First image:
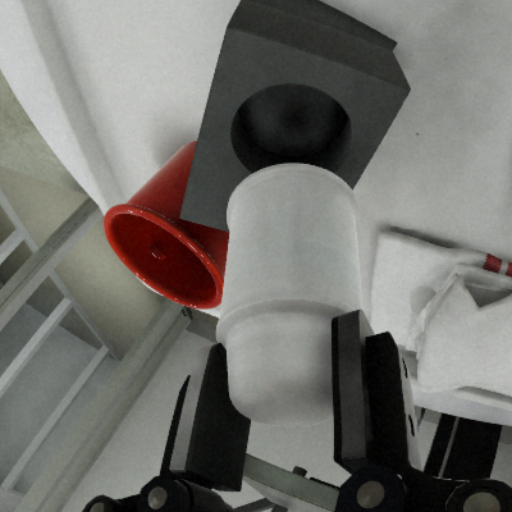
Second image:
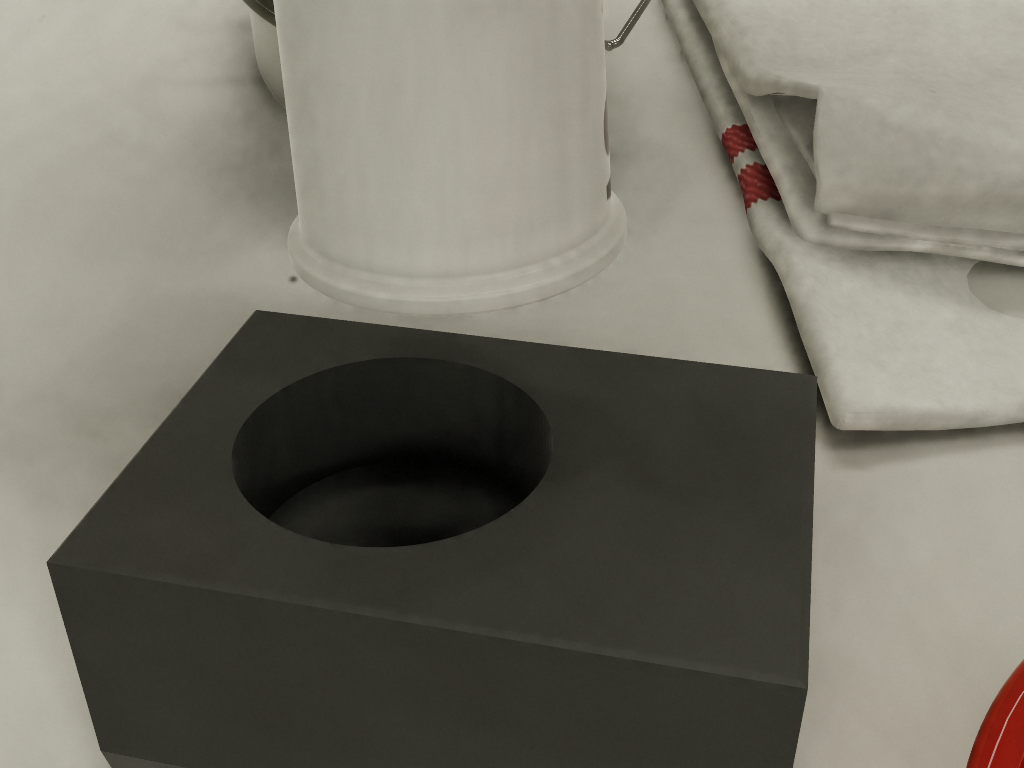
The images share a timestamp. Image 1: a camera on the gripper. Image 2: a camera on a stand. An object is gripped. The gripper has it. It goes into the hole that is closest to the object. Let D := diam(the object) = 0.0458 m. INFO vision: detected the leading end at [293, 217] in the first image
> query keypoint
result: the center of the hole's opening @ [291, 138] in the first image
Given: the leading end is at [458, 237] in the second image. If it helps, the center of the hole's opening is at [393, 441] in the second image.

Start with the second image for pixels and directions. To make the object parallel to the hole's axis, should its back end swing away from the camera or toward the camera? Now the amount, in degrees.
2° toward
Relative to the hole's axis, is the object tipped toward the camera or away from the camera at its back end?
away
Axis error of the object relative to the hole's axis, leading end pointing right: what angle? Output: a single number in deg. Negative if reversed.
3
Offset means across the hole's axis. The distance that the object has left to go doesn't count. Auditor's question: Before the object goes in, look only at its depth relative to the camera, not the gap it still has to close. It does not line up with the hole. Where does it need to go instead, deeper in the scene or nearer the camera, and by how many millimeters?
Nearer the camera, 2 mm
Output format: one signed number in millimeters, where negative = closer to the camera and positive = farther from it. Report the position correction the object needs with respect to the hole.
-2
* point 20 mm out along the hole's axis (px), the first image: [289, 170]
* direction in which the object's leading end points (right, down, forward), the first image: [0.09, -0.68, 0.73]
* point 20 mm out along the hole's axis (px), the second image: [385, 326]
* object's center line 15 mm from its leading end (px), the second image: [449, 132]
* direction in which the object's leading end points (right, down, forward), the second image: [0.05, 0.85, 0.53]
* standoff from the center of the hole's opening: 32 mm
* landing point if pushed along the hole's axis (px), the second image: [464, 429]
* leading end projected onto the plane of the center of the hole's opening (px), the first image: [296, 161]
